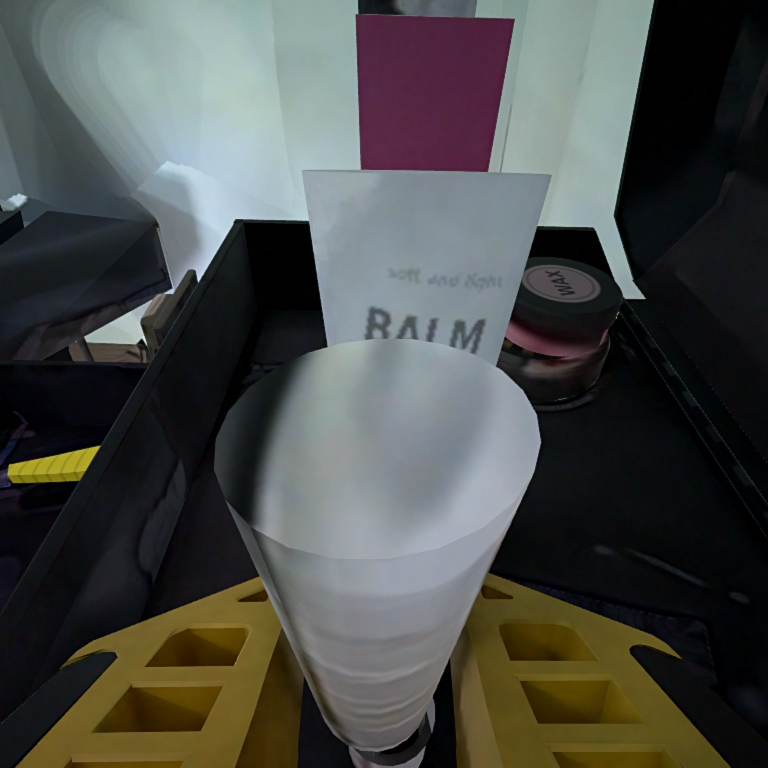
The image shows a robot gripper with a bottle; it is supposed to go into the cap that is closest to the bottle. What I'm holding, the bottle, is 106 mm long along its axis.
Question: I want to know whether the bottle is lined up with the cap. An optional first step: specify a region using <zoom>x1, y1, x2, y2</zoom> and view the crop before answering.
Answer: <zoom>260, 528, 500, 768</zoom>
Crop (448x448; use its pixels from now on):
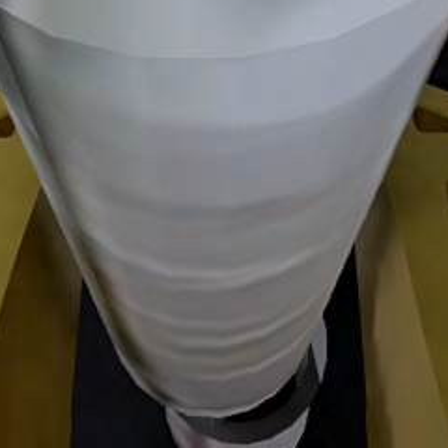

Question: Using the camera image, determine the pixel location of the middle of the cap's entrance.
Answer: (239, 338)

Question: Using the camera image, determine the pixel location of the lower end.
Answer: (209, 345)

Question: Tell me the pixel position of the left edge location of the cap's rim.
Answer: (169, 334)

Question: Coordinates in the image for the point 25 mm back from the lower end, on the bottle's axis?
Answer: (211, 285)

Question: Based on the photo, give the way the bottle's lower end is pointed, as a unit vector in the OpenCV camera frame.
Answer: [-0.02, 0.72, 0.69]

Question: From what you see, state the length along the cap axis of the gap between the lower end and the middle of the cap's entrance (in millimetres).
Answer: 3.0

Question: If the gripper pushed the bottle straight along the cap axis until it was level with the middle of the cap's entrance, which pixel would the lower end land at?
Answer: (209, 353)

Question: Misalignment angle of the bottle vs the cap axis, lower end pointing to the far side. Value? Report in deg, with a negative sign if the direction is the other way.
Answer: 4

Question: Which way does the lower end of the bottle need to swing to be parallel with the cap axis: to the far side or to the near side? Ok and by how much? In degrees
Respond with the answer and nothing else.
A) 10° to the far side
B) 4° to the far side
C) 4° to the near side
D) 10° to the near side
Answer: C

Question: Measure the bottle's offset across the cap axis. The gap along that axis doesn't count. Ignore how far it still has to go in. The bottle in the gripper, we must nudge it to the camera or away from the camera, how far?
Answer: Away from the camera, 1.9 mm.

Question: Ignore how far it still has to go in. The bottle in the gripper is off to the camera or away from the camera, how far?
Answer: To the camera, 1.9 mm.

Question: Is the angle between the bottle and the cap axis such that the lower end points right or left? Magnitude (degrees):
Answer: 0°
